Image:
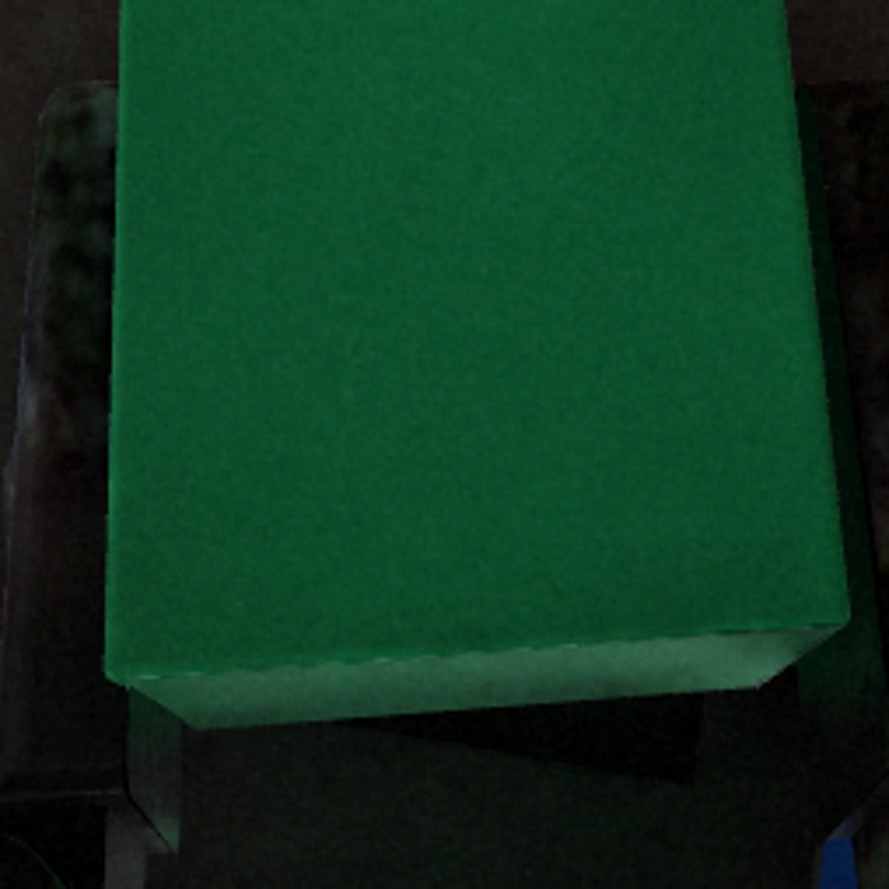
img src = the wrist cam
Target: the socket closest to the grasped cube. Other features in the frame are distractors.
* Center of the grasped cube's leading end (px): [469, 420]
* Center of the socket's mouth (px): [467, 438]
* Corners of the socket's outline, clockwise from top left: [257, 126], [782, 218], [702, 788], [117, 684]
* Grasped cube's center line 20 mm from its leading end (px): [469, 351]
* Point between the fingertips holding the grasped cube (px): [462, 126]
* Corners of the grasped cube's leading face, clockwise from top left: [196, 172], [715, 145], [765, 687], [190, 731]
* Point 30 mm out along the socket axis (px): [457, 333]
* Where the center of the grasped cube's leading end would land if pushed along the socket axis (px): [471, 440]
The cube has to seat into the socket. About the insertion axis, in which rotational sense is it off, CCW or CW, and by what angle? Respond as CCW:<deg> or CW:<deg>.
CCW:14
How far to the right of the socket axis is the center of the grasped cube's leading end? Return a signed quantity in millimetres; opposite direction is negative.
0.3
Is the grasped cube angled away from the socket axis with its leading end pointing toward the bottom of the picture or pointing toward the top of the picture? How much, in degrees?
0°
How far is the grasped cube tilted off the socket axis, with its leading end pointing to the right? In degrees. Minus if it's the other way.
-1
